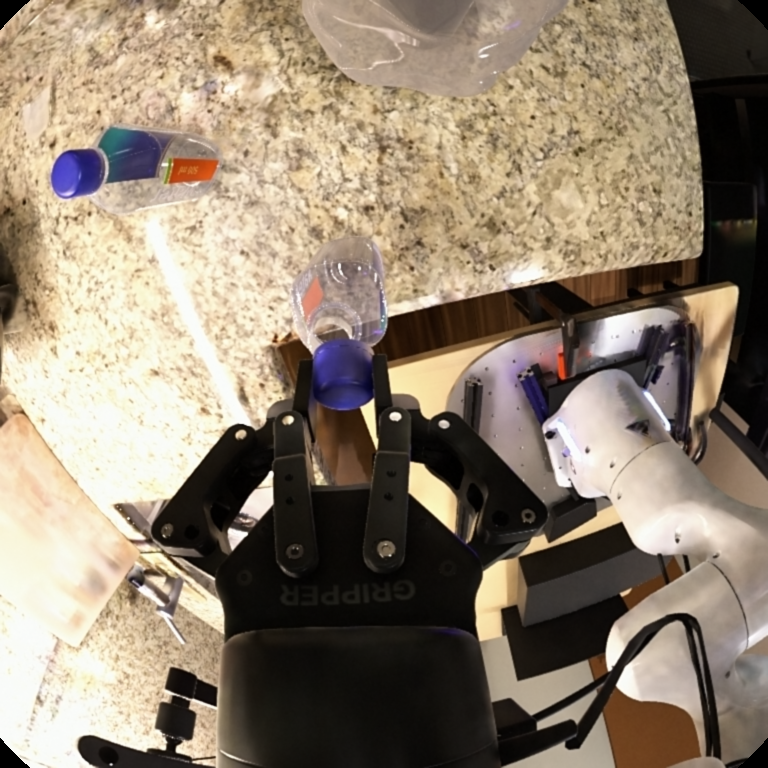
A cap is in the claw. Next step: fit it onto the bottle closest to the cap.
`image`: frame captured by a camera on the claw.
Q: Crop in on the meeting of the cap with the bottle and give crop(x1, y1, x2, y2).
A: crop(280, 290, 400, 410)
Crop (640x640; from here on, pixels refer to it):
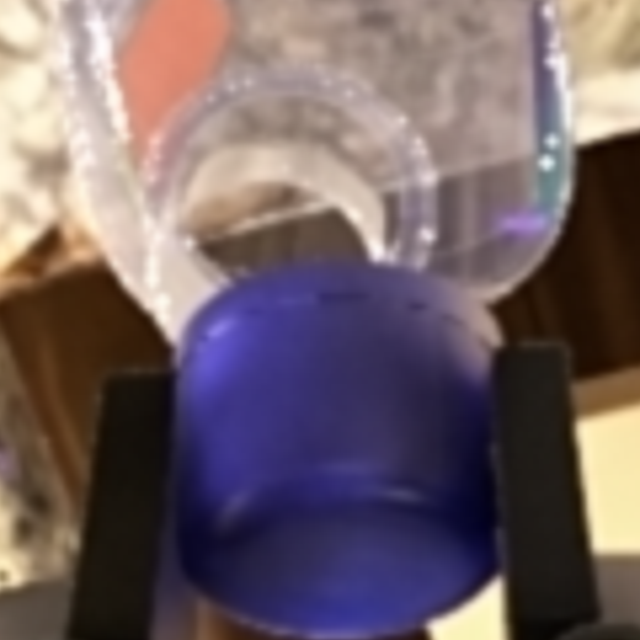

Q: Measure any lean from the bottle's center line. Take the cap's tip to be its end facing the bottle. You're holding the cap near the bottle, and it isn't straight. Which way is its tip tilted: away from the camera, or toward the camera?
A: toward

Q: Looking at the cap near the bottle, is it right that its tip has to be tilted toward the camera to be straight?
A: No

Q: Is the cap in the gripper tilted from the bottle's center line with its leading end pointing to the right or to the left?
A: left
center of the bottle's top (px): (268, 280)
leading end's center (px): (339, 356)
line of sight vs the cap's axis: 55.9 deg
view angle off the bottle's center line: 26.1 deg
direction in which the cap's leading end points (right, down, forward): [-0.08, -0.87, 0.49]
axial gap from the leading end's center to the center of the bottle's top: 16 mm
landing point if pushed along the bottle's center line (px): (350, 284)
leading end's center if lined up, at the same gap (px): (251, 351)
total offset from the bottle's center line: 8 mm
